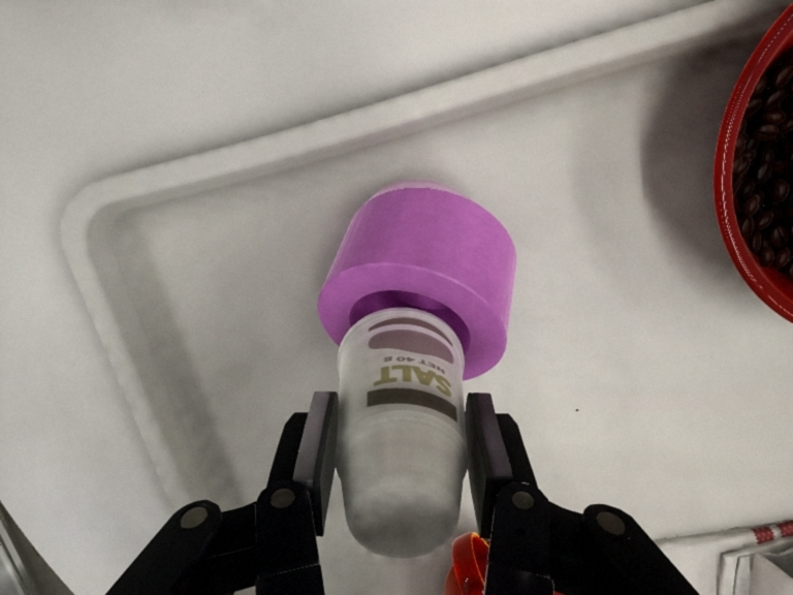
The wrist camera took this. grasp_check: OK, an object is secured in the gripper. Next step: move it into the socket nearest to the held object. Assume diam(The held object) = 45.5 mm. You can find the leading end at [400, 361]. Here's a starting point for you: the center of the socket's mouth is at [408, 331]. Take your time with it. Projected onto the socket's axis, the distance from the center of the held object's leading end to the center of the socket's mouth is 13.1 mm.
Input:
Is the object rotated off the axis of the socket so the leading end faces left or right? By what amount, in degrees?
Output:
left, 9°
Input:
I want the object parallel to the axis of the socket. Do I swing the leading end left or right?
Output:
right
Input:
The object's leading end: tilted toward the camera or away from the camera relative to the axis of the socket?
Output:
away
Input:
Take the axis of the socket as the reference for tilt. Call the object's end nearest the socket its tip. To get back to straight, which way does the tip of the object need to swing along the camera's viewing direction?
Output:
Toward the camera
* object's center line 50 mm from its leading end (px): [401, 464]
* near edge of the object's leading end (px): [410, 307]
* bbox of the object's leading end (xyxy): [337, 306, 463, 411]
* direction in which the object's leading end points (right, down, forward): [0.00, -0.46, 0.89]
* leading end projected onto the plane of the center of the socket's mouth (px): [408, 333]
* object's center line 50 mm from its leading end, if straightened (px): [362, 498]
